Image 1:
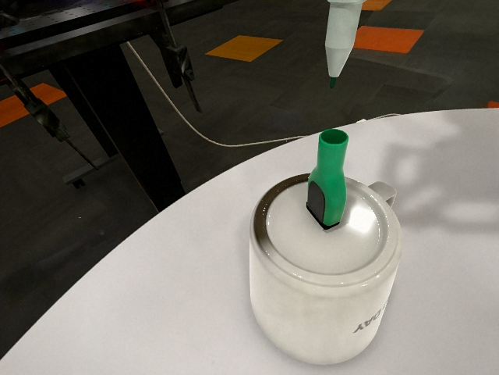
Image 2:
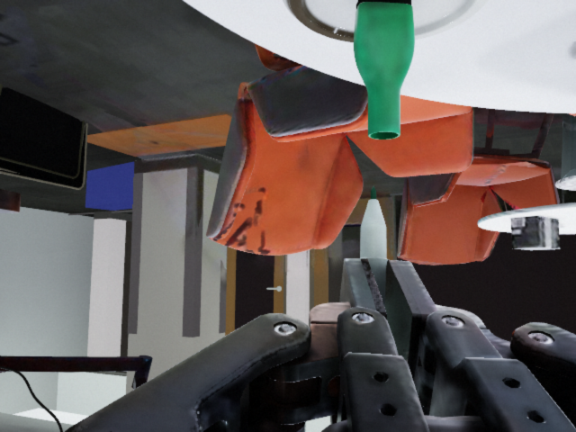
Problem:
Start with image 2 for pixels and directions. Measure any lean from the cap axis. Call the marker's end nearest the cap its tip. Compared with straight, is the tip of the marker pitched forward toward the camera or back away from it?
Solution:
The tip is pitched back away from the camera.

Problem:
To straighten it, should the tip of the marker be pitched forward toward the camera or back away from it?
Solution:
The tip should be pitched forward toward the camera.

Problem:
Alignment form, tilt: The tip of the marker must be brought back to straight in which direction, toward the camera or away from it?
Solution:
The tip must be brought back 5° toward the camera.

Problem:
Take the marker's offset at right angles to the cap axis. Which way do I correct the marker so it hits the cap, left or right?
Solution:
right

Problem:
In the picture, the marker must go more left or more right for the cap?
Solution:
More right
